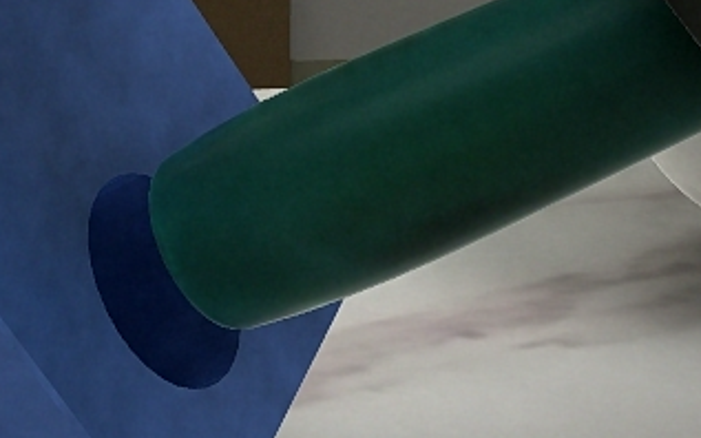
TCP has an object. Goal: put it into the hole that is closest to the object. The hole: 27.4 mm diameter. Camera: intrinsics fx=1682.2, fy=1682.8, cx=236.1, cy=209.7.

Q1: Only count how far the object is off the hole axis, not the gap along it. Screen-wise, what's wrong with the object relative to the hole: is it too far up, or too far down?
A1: It's too far up on the screen.

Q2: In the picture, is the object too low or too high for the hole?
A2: It's too high in the picture.

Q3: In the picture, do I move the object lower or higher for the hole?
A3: Move it lower in the picture.

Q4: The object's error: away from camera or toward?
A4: Toward the camera.

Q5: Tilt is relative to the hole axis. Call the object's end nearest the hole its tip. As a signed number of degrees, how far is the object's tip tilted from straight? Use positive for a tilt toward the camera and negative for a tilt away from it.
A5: +3°

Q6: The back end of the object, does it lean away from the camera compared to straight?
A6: Yes

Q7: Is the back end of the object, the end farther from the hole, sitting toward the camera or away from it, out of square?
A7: Away from it
